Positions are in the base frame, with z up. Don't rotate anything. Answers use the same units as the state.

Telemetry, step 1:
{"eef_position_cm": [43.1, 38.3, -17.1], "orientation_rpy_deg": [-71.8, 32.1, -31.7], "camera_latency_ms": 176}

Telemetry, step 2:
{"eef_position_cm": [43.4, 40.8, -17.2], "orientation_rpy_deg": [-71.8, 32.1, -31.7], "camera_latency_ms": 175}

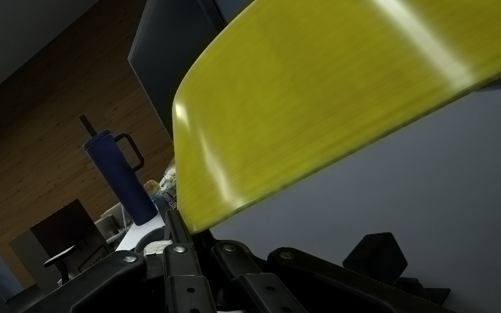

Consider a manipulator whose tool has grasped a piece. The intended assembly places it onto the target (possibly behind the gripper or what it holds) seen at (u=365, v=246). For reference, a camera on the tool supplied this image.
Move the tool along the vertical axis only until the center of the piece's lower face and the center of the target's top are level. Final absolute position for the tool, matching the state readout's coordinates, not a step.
[43.4, 40.8, -22.6]

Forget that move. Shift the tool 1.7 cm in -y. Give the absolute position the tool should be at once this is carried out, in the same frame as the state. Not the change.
[43.4, 39.1, -17.2]
